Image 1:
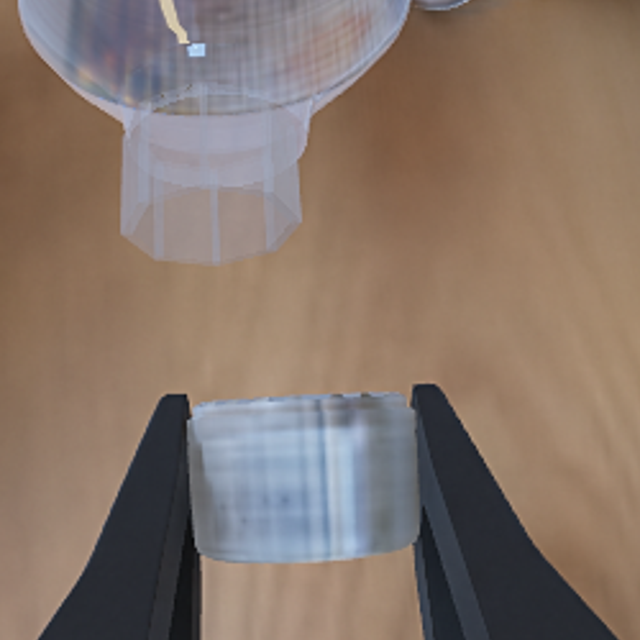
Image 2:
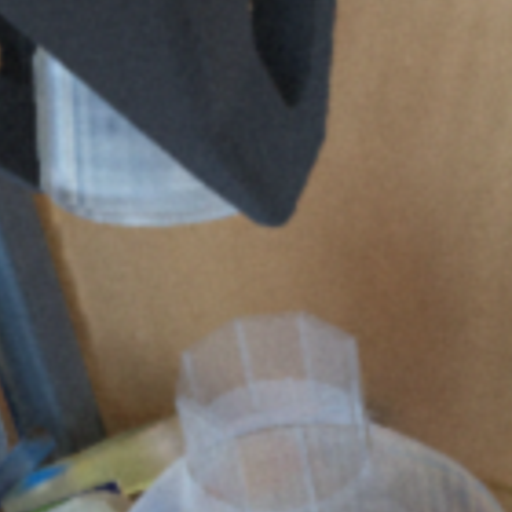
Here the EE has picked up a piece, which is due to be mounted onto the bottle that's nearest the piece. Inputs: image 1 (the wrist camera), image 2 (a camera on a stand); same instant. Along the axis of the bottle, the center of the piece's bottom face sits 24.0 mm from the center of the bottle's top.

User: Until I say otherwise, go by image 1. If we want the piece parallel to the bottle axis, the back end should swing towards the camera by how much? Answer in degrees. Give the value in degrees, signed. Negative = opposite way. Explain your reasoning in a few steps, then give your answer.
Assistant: If it were straight, the piece would be seen about 72° from end-on
It's seen about 89° from end-on
Its back end leans 89 - 72 = 17° farther from the camera, so its leading end points closer to the camera
Final answer: +17
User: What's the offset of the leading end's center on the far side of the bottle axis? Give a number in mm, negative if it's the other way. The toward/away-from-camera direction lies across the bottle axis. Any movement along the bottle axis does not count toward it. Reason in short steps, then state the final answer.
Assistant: Image 1: leading end at (299, 397), bottle at (210, 228)
Image 2: leading end at (163, 193), bottle at (265, 368)
Let g be the gap along the axis, d the offset away from image 1's camera, and s the offset to the right in image 1
s ≈ 10.3 mm
In image 1 it looks 21.8 mm out along the axis: 0.89 g + 0.46 d - 0.02 s = 21.8
In image 2 it looks -7.9 mm across the axis (right is positive): 0.54 d - 0.84 s = -7.9
Solving: g = 24.0 mm, d = 1.4 mm
Final answer: +1.4
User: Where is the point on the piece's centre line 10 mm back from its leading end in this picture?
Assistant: (303, 476)
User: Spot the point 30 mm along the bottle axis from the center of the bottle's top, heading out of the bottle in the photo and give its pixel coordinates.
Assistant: (220, 445)
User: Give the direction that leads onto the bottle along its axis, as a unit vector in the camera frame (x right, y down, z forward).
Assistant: [-0.10, -0.95, 0.28]
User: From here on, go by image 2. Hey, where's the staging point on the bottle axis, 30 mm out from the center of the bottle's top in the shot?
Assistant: (224, 164)
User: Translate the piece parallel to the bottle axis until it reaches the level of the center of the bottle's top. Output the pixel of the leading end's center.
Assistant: (199, 346)
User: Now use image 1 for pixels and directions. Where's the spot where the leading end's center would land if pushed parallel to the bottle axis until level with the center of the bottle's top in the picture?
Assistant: (287, 228)
